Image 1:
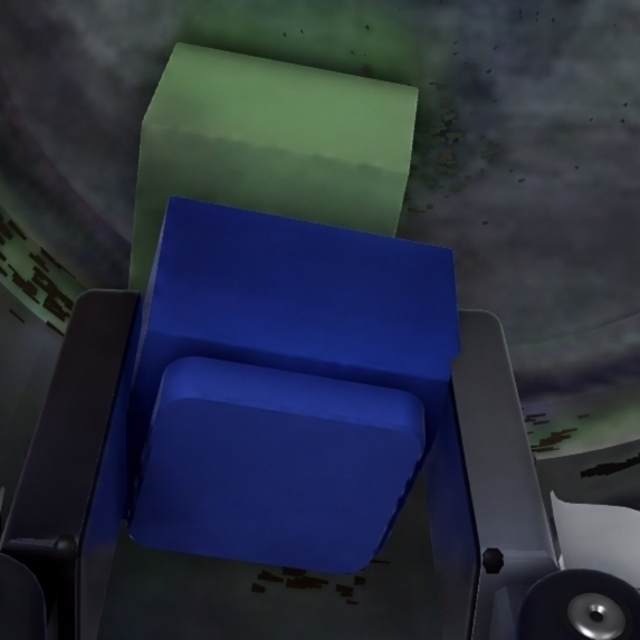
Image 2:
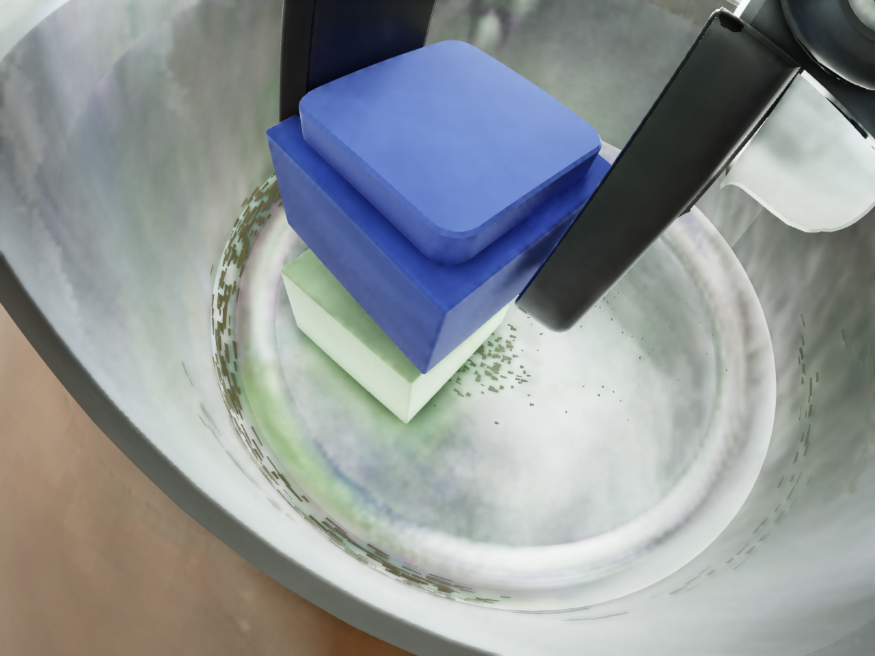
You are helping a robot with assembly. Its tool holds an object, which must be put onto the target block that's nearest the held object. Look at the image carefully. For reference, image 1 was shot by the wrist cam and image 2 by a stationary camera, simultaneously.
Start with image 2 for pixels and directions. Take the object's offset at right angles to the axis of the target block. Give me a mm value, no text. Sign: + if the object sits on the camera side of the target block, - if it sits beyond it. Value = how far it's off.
2.4
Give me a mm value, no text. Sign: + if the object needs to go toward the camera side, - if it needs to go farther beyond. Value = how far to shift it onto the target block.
-2.4
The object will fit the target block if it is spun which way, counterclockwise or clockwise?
counterclockwise
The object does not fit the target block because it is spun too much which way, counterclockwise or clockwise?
clockwise
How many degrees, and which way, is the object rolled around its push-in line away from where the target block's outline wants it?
6° clockwise.
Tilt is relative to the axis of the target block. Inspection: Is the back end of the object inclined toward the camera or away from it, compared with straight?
The back end is inclined 9° toward the camera.
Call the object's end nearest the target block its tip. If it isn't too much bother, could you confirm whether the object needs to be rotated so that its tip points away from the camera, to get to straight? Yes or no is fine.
No
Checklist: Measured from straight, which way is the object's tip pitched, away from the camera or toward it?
The tip is pitched 9° away from the camera.
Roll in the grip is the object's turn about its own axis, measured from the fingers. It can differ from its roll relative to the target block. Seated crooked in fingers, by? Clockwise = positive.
+10°
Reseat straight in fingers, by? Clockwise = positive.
-10°
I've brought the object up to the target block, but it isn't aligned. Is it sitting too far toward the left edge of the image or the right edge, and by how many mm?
The right edge, 3.6 mm
